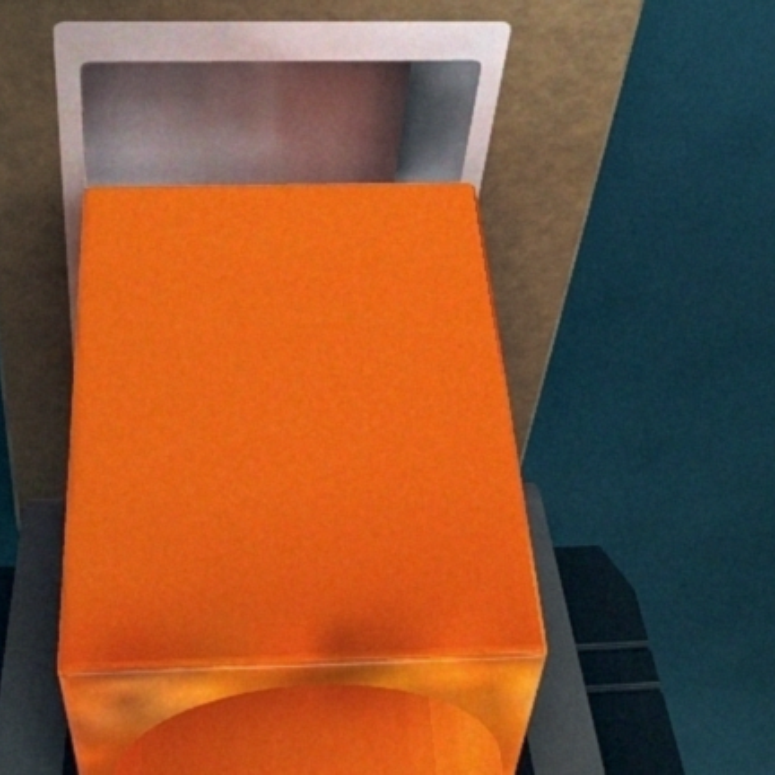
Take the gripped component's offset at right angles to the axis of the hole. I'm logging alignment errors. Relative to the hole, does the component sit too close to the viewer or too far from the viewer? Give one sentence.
It sits too far from the viewer.
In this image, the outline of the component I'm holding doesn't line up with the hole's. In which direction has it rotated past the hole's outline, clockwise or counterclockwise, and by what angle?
Counterclockwise, 3°.
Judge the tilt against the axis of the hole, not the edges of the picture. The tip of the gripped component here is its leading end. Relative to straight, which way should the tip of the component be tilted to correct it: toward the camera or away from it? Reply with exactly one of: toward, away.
away
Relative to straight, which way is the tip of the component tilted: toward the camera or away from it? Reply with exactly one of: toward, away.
toward
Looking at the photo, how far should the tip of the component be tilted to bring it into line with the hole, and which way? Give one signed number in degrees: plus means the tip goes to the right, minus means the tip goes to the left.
-4°
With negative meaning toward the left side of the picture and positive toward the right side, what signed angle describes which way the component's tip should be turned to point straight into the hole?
-4°
